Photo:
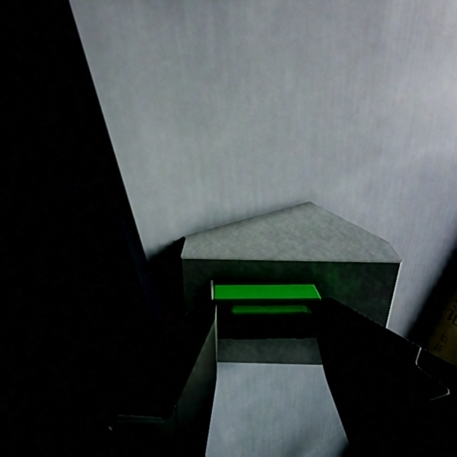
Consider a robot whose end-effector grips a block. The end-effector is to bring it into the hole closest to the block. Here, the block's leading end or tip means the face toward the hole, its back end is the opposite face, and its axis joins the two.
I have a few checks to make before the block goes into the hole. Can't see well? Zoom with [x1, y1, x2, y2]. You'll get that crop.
[170, 200, 370, 400]
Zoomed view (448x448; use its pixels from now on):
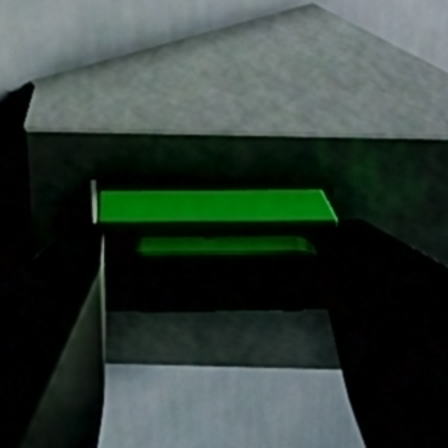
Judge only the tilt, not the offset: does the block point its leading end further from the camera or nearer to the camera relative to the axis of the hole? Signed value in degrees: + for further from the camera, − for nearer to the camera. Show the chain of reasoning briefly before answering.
Leading end at (211, 232)
10 mm back along its center line: (219, 274)
If it were straight, that would be at (215, 282)
The difference has a component of 6.8 px nearer to the camera
At about 6.6 px/mm, that's 6.8 / 6.6 = 1.0 mm
Its back end leans asin(1.0 / 10) = 6° that way, so its leading end points further from the camera
Answer: 6
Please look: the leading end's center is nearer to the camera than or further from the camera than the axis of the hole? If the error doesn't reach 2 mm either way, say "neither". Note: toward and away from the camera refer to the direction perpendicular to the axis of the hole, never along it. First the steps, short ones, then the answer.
Leading end at (211, 232), hole at (210, 234)
Gap along the axis ≈ 6.7 mm
Pushed straight in, it lands at (208, 202)
Its miss has a component of 31.9 px nearer to the camera
Scale that way ≈ 5.92 px/mm
Offset = 31.9 / 5.92 = 5.4 mm
Answer: Nearer
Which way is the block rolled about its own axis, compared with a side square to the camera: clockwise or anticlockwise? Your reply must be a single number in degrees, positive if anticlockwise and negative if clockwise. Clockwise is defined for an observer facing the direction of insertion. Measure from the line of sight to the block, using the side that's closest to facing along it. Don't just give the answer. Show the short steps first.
Across its leading end, its midline runs from (99, 233) to (322, 231)
Square to the camera, that would run from (101, 251) to (321, 212)
So it's rolled about 11° clockwise
Answer: -11
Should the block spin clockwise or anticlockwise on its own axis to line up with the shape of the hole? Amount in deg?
Clockwise, 1°
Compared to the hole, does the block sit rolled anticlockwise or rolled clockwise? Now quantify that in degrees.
Anticlockwise, 1°
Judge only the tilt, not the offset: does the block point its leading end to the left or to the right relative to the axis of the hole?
Left
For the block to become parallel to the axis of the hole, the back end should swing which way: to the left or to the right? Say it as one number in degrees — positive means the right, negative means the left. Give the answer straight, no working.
-3
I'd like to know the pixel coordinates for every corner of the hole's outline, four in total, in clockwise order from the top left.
(90, 179), (337, 184), (324, 286), (92, 281)
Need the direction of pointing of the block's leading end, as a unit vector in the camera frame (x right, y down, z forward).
[-0.01, -0.33, 0.94]
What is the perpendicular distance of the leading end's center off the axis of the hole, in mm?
5.4 mm
